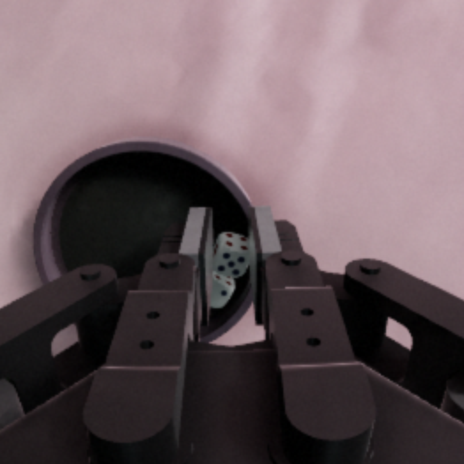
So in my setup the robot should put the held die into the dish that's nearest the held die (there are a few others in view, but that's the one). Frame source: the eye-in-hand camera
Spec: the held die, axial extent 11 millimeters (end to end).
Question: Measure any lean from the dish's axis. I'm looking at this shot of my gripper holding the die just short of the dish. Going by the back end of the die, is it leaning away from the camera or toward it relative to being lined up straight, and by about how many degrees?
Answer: Away from the camera, 8°

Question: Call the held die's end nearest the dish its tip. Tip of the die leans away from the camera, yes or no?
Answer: No

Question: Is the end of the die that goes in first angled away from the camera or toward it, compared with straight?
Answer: toward

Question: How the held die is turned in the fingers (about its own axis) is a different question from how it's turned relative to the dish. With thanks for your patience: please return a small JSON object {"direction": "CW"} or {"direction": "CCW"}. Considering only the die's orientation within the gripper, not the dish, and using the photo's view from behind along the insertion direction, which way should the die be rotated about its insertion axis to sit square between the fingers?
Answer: {"direction": "CCW"}

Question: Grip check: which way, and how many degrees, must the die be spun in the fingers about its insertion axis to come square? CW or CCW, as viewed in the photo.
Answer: CCW 20°

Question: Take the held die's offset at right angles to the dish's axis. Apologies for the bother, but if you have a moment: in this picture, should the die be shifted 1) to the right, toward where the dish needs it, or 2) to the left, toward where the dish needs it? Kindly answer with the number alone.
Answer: 2

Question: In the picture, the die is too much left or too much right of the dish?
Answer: Too much right

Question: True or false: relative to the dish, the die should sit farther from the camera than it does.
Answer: True

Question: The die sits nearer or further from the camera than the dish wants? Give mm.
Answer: Nearer, 12.2 mm.

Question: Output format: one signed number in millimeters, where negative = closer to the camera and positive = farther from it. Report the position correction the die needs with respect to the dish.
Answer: 12.2
